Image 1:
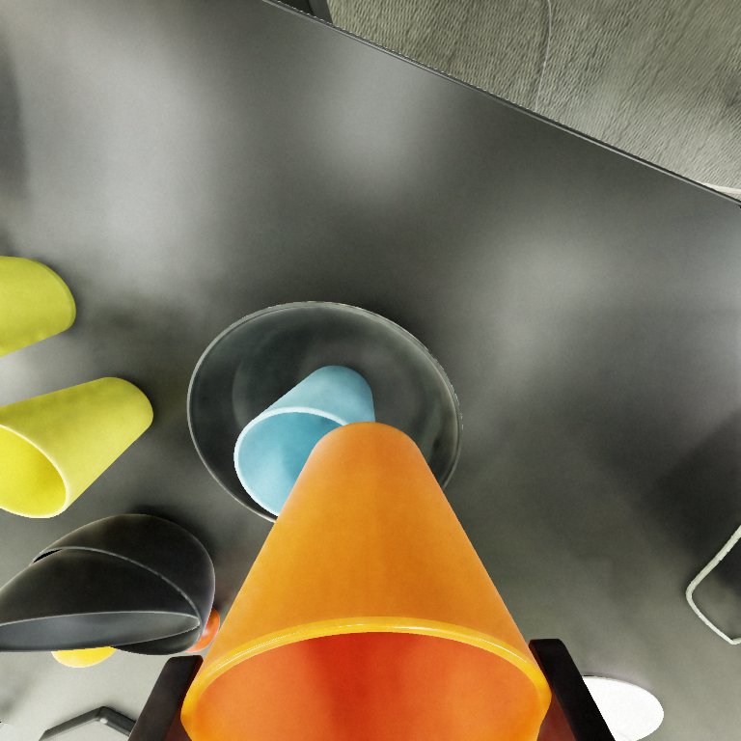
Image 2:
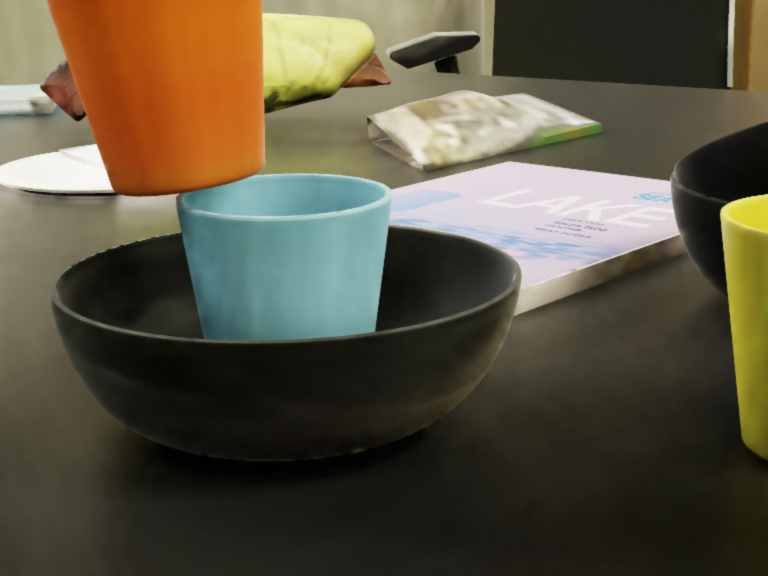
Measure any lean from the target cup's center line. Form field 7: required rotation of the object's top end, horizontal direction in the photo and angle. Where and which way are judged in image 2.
Right, 6.7°
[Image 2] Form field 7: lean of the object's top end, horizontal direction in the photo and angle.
Left, 6.7°
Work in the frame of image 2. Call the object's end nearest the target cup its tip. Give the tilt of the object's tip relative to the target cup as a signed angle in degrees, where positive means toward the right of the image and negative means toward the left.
+6.7°
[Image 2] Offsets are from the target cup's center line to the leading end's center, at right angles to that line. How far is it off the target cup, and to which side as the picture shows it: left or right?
33 mm to the left
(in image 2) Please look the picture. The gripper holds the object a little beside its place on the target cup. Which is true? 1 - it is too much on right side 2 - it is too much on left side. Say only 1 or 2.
2
